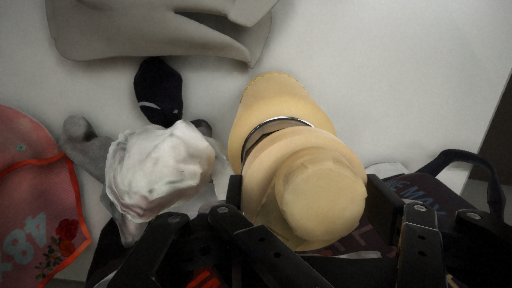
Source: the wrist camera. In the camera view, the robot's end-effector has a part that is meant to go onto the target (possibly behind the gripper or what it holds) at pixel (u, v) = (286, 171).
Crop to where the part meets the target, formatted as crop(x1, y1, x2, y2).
crop(170, 60, 390, 280)
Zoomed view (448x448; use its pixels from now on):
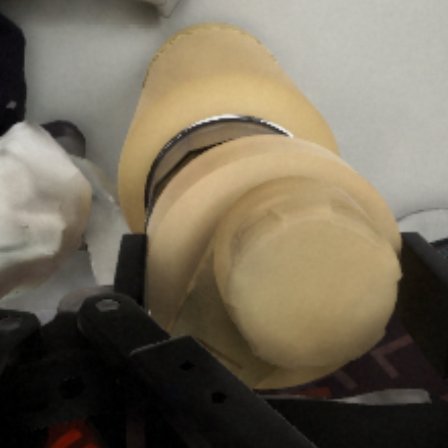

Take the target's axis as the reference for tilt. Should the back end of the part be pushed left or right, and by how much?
Left, 4°

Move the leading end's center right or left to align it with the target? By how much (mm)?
6.0 mm left

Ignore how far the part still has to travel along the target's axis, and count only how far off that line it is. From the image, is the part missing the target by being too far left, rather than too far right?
No

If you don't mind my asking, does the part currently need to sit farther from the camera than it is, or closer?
farther

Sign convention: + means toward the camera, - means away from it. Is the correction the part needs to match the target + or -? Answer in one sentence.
The correction is -.
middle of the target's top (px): (237, 226)
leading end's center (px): (261, 247)
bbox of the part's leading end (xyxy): [145, 134, 376, 349]
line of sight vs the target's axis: 25 degrees
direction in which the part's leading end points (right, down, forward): [-0.05, -0.29, 0.95]
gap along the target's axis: 26.2 mm
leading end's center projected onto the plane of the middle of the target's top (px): (252, 213)
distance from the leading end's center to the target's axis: 7.2 mm
